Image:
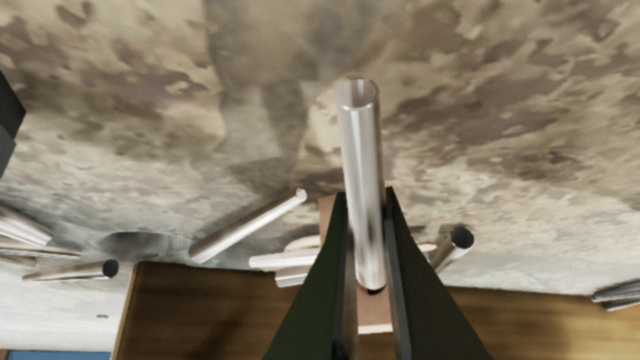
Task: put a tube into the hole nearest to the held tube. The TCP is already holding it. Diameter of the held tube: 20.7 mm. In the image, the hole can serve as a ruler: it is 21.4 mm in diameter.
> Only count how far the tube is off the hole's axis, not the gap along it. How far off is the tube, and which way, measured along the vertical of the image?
1.8 mm toward the top
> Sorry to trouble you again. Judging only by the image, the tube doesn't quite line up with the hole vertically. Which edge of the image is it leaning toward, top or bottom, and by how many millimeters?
Top, 1.8 mm
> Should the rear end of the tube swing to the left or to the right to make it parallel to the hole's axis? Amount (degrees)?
Left, 16°
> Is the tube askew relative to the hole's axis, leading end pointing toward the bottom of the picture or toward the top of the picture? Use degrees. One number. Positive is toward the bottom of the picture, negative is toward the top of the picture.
2
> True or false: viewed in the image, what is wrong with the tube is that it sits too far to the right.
True
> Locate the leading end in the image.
(372, 272)
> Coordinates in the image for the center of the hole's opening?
(371, 277)
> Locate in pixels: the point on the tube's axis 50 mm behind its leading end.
(370, 244)
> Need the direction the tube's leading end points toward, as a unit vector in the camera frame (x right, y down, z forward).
[0.15, 0.48, 0.87]
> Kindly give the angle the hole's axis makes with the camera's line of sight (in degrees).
20°
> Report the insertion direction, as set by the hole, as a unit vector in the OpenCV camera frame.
[0.41, 0.42, 0.81]
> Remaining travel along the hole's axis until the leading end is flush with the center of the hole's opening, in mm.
5.2 mm
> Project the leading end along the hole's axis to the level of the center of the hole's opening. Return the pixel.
(375, 273)
